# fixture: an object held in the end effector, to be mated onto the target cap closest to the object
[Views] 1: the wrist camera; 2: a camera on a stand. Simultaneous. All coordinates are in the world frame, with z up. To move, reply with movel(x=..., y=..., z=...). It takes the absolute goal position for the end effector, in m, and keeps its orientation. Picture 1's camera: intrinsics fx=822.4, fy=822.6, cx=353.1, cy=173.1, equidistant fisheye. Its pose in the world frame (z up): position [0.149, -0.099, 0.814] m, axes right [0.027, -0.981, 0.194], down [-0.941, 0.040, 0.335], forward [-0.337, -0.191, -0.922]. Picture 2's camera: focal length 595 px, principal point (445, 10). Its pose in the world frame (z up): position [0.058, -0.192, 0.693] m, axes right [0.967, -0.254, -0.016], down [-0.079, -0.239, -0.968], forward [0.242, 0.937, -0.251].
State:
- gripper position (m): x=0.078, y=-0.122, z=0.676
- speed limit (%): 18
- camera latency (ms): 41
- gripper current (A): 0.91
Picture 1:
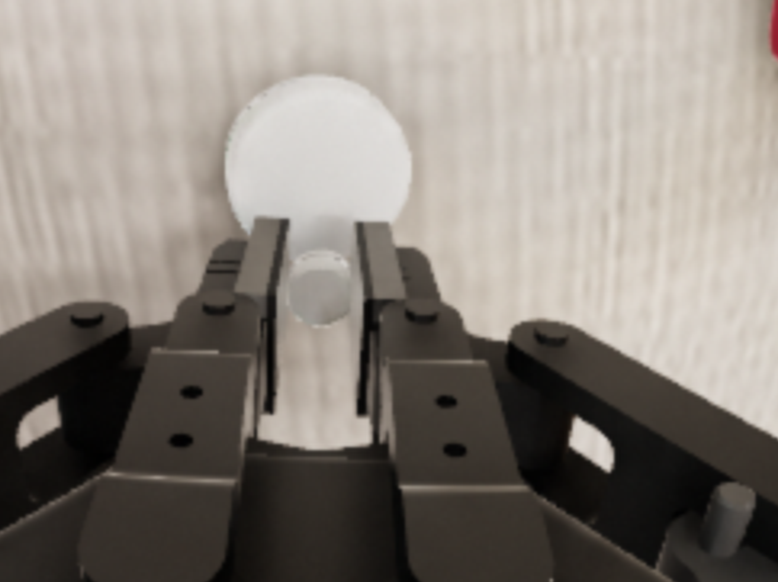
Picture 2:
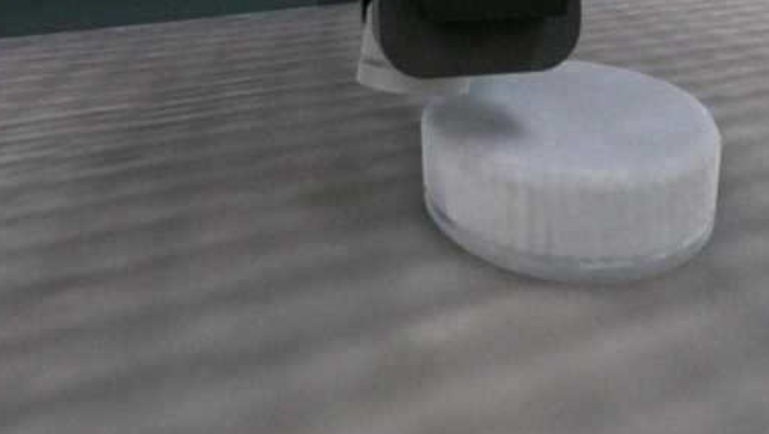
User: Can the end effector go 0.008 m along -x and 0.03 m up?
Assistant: movel(x=0.070, y=-0.122, z=0.706)
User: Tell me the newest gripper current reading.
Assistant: 0.91 A
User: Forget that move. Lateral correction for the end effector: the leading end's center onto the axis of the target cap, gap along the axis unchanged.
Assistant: movel(x=0.098, y=-0.123, z=0.676)
